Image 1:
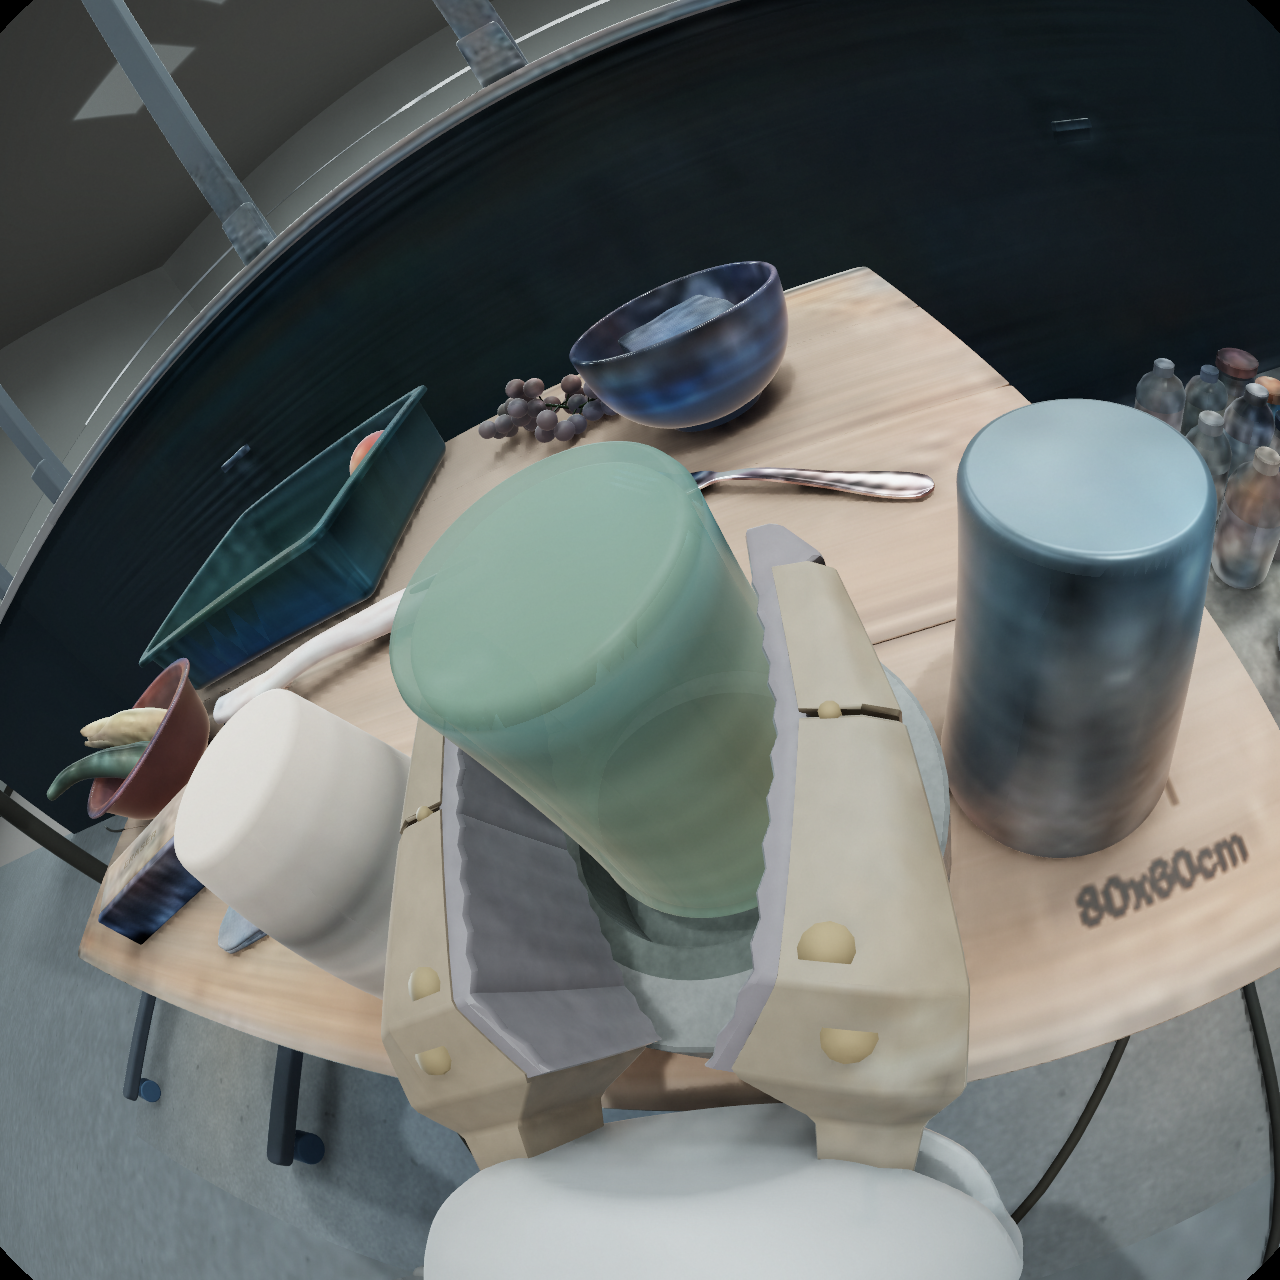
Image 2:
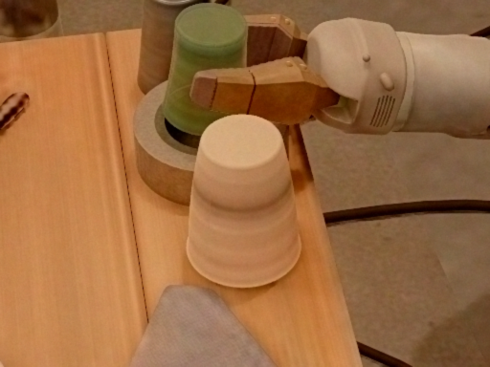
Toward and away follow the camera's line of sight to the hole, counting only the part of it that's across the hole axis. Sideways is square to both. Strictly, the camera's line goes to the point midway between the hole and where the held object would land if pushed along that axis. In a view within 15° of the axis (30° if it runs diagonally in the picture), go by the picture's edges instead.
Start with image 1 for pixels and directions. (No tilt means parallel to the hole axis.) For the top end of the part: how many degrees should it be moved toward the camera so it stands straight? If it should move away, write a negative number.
-5°
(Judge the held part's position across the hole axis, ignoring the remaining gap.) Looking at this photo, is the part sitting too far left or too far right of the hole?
It's sitting too far right.
